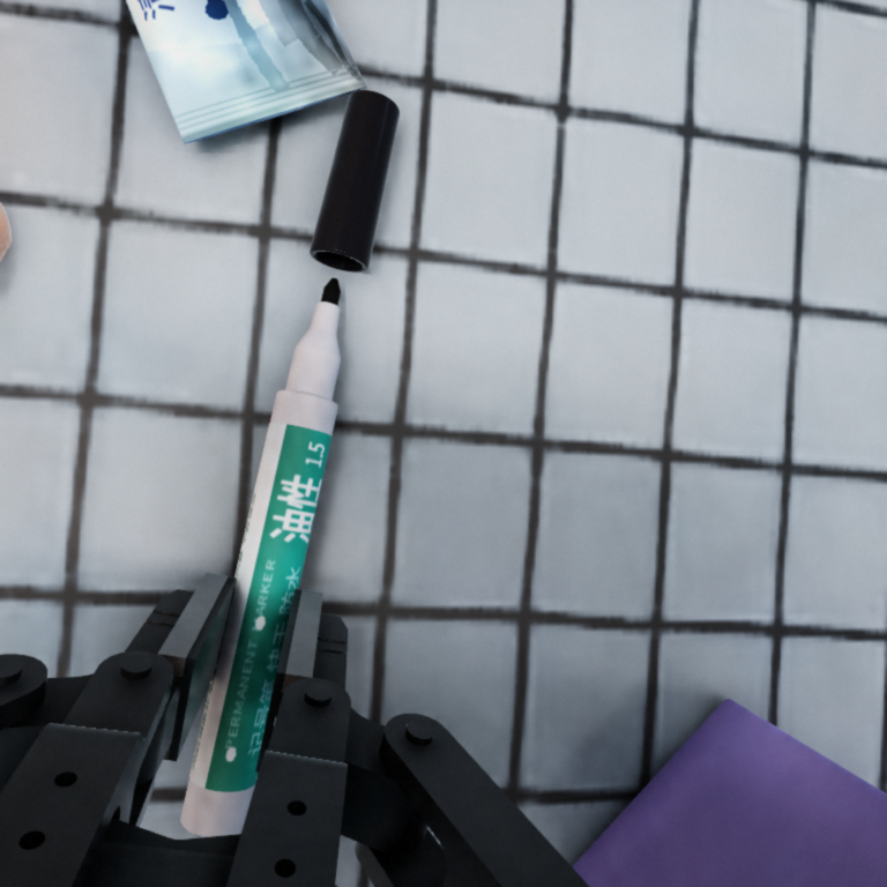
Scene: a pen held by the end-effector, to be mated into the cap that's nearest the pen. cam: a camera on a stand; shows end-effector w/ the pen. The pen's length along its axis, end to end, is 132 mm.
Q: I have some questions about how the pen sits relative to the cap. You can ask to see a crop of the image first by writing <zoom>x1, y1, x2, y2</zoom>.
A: <zoom>240, 220, 420, 400</zoom>
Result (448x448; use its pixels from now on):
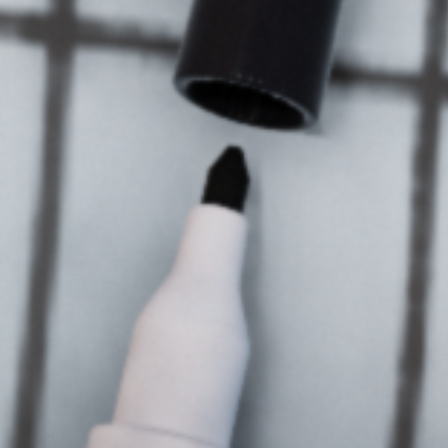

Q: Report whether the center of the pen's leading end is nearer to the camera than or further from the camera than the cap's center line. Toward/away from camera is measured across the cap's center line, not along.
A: Further

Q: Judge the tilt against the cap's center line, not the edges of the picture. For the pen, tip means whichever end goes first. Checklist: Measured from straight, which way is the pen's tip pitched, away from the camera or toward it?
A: The tip is pitched 4° away from the camera.

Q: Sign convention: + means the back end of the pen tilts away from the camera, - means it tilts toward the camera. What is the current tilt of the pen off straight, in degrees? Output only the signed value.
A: -4

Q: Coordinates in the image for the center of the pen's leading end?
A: (235, 148)

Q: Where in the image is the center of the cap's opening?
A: (245, 105)

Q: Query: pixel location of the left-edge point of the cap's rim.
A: (186, 88)

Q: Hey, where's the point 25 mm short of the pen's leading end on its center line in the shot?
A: (182, 383)

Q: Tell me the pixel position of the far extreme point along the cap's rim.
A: (241, 121)

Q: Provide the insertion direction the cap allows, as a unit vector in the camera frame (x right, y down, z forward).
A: [0.21, -0.98, 0.06]

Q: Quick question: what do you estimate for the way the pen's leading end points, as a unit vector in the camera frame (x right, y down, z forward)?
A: [0.19, -0.97, 0.13]

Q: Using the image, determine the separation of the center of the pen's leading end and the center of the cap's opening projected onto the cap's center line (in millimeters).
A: 4 mm

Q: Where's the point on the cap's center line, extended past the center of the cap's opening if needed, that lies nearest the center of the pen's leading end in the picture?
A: (237, 141)

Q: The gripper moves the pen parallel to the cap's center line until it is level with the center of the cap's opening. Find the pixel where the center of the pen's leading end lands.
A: (243, 112)
